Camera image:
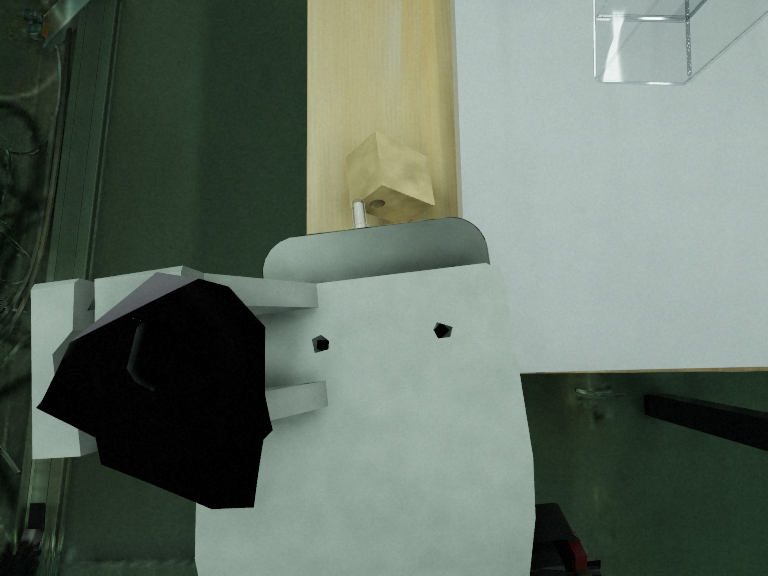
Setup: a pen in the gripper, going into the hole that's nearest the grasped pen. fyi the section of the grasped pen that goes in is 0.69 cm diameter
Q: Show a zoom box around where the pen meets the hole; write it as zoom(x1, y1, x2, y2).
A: zoom(300, 150, 410, 260)
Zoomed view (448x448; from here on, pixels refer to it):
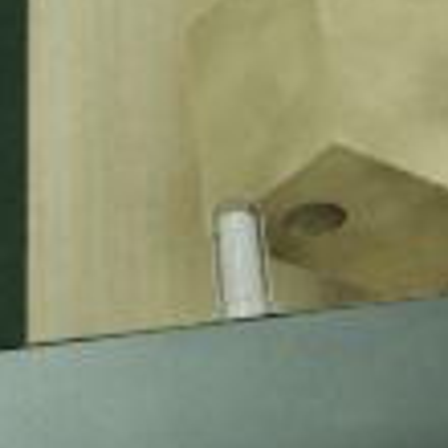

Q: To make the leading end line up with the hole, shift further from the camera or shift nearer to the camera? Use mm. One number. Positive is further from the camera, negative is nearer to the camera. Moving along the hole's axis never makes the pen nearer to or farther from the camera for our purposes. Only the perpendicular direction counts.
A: 5.2
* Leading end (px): (234, 208)
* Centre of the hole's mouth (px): (314, 219)
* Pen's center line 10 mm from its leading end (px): (241, 274)
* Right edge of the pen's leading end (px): (260, 205)
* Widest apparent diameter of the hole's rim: 64 px
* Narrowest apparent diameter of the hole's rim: 33 px
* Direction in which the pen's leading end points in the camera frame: [-0.11, -0.90, 0.41]
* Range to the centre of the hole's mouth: 23.9 cm
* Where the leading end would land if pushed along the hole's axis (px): (234, 206)
